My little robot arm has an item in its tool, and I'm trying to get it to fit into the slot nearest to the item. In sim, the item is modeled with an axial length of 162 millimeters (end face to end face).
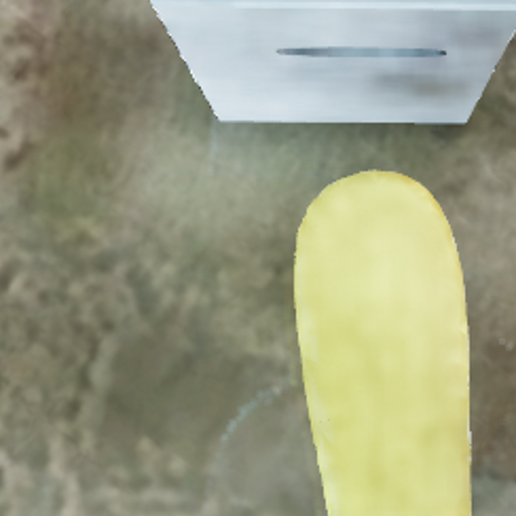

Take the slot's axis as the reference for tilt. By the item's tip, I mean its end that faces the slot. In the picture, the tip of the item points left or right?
left

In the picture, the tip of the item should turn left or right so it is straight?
right
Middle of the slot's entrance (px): (361, 52)
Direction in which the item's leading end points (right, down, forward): [-0.12, -0.98, 0.13]
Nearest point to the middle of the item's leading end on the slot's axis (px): (360, 171)
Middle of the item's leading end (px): (365, 171)

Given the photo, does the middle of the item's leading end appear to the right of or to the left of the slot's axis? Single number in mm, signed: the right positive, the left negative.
0.7

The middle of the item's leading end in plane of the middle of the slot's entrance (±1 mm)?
No

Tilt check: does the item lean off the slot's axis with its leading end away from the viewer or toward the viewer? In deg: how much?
Toward, 1 degree

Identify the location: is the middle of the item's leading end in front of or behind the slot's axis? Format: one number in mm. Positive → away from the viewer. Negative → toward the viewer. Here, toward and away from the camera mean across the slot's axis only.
-0.1
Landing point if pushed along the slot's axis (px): (366, 52)
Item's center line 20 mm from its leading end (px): (384, 321)
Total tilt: 8 degrees
